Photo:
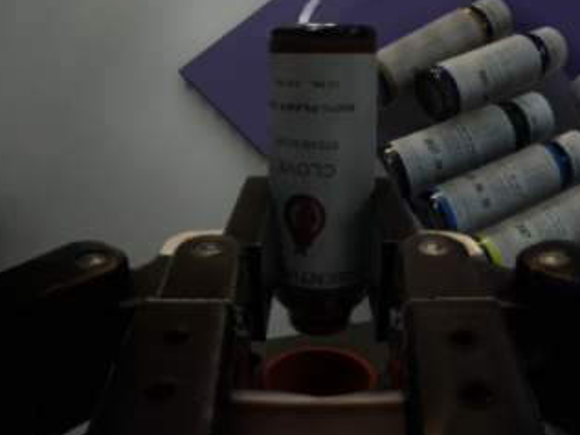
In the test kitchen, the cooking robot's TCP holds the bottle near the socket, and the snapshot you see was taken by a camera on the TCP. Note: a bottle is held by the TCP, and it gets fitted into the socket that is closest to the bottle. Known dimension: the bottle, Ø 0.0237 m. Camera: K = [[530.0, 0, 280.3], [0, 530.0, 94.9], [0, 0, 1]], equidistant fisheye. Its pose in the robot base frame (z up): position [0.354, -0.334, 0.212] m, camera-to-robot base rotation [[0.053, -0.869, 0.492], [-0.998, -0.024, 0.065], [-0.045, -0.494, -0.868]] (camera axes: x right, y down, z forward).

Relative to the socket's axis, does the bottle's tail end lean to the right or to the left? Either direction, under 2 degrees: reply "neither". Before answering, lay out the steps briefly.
Leading end at (319, 319)
50 mm back along its center line: (322, 116)
If it were straight, that would be at (327, 115)
The difference has a component of 4.8 px to the left
At about 4.56 px/mm, that's 4.8 / 4.56 = 1.1 mm
Its tail end leans asin(1.1 / 50) = 1° that way, so its leading end points to the right
Final answer: neither
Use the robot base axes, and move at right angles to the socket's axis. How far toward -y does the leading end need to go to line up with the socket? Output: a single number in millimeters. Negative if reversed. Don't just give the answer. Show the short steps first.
Move to the right ≈ 0.8 mm, along [-0.02, -1.00, 0.02]
Move further from the camera ≈ -7.4 mm, along [0.57, -0.03, -0.82]
y: 0.8 × -1.0 + -7.4 × -0.03 = -0.6 mm
Final answer: 0.6
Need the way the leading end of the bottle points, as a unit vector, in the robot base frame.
[-0.81, -0.02, -0.58]
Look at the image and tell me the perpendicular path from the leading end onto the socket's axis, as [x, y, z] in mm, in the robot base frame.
[-4.3, -0.6, 6.1]
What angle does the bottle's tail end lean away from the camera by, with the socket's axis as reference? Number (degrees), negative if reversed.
-1
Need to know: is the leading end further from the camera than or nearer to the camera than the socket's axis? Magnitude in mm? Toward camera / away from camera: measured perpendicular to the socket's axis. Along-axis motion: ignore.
7.4 mm further
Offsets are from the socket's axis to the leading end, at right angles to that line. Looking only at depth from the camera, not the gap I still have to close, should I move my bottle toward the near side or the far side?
Toward the near side.
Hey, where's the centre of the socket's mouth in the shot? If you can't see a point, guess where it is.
(319, 376)
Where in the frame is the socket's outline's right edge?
(370, 377)
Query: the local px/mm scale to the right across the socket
4.2
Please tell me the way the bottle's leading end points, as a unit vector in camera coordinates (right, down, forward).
[0.00, 0.99, 0.10]
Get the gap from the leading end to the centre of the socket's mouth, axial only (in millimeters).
12.3
